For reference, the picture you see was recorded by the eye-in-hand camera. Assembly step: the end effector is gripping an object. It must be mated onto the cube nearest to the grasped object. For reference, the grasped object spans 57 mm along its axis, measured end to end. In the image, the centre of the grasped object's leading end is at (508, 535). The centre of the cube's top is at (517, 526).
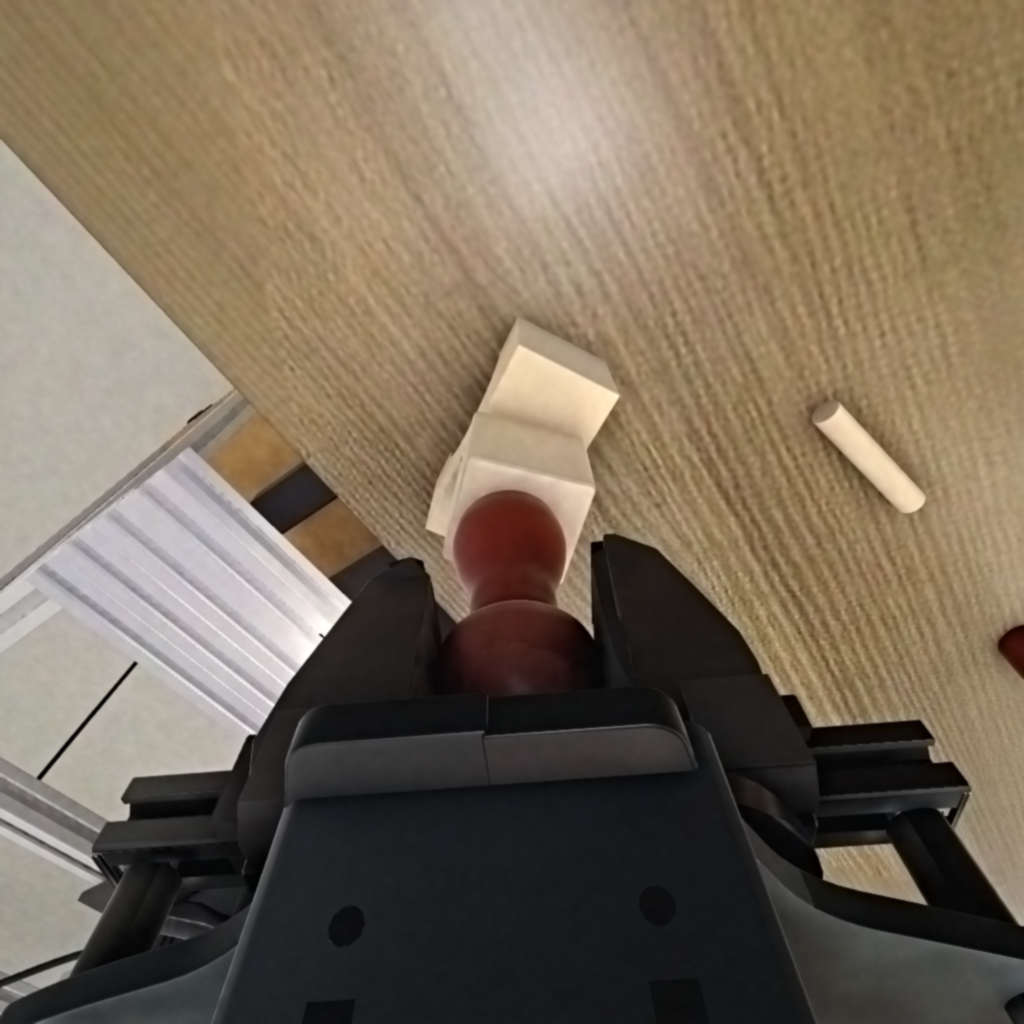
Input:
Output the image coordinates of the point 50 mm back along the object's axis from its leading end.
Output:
(519, 694)

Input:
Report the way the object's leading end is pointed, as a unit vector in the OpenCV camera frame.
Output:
[-0.04, -0.46, 0.88]

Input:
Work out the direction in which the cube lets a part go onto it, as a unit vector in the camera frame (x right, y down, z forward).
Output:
[0.01, -0.51, 0.86]

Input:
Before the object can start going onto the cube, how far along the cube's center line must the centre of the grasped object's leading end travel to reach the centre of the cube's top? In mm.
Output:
2 mm

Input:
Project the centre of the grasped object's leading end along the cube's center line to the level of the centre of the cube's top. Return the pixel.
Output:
(508, 529)

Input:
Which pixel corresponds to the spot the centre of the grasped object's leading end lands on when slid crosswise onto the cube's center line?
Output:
(517, 531)

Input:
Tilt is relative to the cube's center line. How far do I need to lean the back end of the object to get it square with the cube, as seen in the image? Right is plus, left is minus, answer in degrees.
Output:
-3°

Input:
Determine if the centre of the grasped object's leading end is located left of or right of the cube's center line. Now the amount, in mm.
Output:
Left, 2 mm

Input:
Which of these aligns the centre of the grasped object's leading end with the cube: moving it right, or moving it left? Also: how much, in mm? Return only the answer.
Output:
Right, 2 mm

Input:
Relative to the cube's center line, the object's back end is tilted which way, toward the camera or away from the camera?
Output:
Toward

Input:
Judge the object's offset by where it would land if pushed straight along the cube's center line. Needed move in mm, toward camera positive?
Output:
1 mm
